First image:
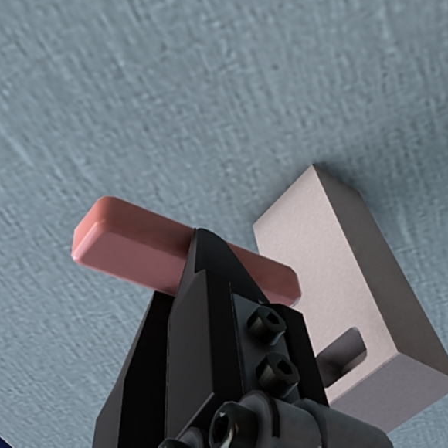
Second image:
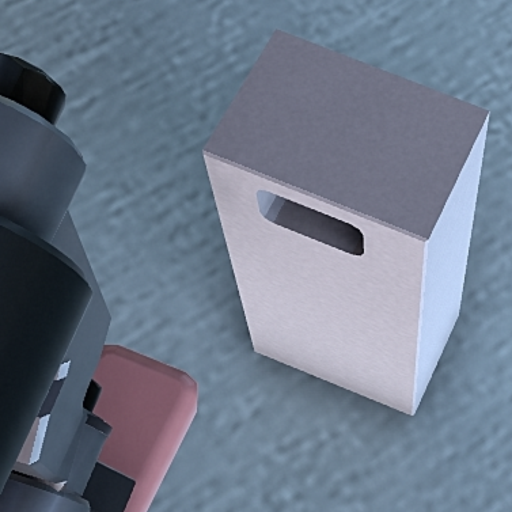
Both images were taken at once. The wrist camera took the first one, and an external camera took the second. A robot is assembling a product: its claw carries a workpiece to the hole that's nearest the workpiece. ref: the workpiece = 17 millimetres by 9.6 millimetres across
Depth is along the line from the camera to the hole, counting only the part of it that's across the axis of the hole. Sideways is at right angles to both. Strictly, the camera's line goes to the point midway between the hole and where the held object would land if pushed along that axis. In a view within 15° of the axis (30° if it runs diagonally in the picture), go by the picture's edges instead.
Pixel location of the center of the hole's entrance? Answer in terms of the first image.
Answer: (339, 357)
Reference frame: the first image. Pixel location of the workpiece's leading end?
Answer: (283, 299)
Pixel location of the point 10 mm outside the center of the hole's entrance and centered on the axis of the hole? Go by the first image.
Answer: (314, 345)
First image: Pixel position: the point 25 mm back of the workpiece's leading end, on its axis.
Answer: (204, 270)
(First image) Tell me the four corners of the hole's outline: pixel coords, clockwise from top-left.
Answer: (312, 358), (356, 323), (369, 356), (322, 391)
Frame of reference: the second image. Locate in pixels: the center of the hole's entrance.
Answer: (310, 223)
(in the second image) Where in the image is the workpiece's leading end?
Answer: (153, 365)
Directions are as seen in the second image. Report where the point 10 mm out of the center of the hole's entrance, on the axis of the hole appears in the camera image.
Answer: (282, 275)
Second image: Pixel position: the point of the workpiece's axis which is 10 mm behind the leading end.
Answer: (121, 425)
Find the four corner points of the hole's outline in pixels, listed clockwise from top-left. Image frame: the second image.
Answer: (254, 186), (363, 229), (364, 259), (260, 218)
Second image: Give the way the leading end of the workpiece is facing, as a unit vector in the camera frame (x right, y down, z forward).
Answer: [0.30, -0.79, 0.53]
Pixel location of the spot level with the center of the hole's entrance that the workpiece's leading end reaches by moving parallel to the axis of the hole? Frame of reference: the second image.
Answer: (250, 195)
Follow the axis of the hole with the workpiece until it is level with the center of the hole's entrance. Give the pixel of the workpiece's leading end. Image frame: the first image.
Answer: (367, 341)
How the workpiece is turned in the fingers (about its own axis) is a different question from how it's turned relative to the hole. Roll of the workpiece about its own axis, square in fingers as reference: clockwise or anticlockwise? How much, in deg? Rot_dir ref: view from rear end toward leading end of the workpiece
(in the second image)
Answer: 14 degrees clockwise
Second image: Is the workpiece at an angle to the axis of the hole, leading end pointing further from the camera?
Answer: yes
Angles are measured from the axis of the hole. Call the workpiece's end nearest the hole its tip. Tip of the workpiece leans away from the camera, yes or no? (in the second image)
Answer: Yes
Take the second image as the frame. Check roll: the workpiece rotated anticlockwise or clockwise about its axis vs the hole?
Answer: clockwise
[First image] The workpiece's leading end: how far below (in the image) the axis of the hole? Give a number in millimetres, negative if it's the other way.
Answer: -7.4
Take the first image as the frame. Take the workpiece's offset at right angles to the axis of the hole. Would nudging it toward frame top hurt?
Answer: Yes
